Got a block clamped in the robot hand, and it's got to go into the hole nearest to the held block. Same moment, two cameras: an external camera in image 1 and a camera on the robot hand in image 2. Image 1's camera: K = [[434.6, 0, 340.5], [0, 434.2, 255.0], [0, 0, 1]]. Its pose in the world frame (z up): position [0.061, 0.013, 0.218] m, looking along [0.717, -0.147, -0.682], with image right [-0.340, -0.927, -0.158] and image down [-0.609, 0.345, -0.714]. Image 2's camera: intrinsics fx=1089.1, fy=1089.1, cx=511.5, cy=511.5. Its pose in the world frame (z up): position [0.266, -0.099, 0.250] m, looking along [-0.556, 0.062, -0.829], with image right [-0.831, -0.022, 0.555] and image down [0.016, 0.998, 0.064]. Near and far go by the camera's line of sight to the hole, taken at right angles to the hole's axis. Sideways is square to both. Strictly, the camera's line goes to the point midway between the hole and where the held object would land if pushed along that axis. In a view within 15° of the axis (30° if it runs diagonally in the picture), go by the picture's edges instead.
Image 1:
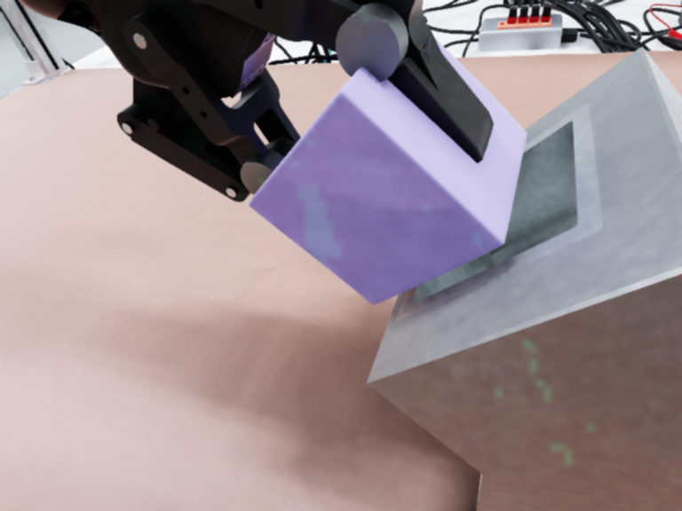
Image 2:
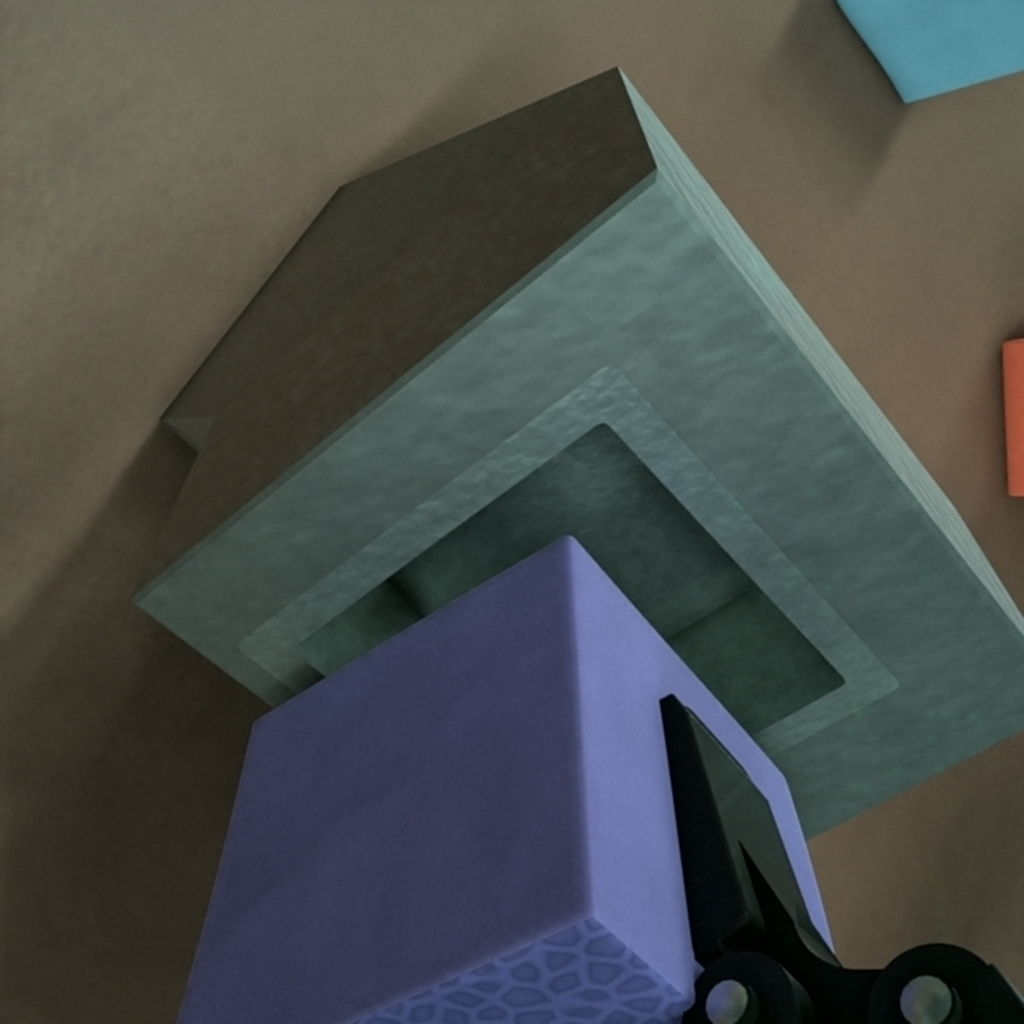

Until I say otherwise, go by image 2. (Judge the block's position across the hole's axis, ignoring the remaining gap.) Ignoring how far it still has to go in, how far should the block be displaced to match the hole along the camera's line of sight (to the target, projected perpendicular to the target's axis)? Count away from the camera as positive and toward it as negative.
-10.6 mm
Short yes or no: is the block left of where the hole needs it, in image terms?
Yes
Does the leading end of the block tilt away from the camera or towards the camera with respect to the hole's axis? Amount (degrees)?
Towards, 1°
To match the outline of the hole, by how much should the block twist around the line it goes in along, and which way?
Anticlockwise, 4°.
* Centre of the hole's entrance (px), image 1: x=491, y=213
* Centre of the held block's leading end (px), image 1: x=449, y=222
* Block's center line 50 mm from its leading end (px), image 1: x=348, y=129
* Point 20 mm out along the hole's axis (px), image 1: x=453, y=175
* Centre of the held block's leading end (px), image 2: x=524, y=749
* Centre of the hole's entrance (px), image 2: x=572, y=665
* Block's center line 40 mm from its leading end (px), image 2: x=526, y=982
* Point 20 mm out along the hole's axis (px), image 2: x=578, y=759
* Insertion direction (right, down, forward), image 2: [0.00, -0.55, 0.84]
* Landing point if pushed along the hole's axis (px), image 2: x=524, y=716
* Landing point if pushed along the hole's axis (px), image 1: x=462, y=235
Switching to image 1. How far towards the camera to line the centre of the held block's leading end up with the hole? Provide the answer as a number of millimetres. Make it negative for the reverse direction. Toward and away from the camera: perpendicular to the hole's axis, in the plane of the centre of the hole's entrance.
3.5
